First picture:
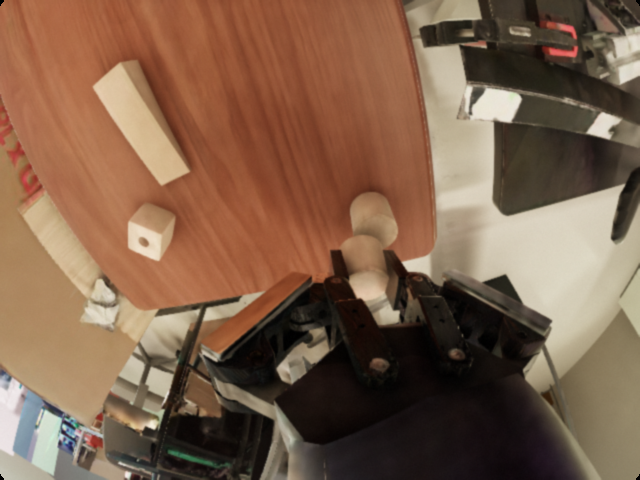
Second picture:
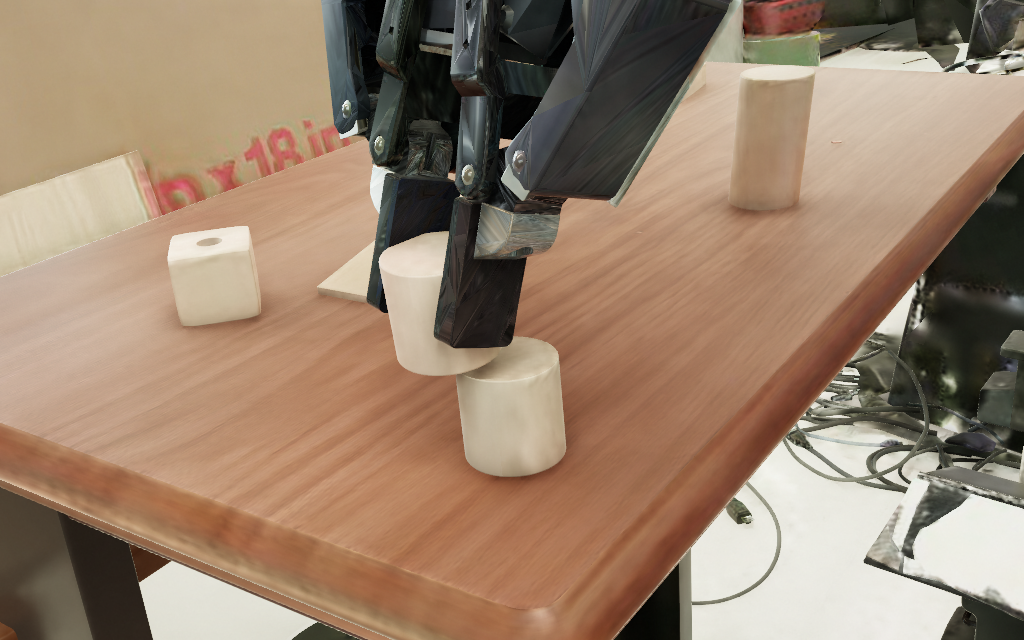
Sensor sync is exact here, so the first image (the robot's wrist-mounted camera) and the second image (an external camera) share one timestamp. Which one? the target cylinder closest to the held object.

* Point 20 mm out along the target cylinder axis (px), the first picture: [381, 254]

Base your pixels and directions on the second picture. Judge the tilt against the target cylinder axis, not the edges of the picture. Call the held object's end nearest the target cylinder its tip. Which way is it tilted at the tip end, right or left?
right

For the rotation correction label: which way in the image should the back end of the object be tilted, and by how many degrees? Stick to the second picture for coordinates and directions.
Right, 3°
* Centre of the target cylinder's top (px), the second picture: [506, 357]
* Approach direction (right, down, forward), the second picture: [0.07, 0.92, 0.39]
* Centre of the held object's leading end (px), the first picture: [360, 251]
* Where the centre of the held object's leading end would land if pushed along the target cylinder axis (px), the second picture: [451, 361]
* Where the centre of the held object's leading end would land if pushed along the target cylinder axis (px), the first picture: [359, 248]
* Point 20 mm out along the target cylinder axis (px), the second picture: [500, 289]
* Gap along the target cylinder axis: 3.2 mm
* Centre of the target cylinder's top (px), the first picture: [376, 233]

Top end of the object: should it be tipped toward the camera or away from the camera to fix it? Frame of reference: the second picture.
away

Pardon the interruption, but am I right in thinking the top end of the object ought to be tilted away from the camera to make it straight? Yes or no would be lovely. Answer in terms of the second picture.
Yes
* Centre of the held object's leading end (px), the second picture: [450, 350]
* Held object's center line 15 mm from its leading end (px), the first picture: [363, 268]
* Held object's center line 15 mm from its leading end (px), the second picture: [442, 301]

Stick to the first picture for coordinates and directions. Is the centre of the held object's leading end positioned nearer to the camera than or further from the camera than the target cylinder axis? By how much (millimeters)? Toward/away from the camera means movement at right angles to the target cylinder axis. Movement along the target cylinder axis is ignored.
Further, 8.6 mm

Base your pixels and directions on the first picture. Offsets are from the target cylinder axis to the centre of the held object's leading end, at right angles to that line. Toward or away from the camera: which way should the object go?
Toward the camera
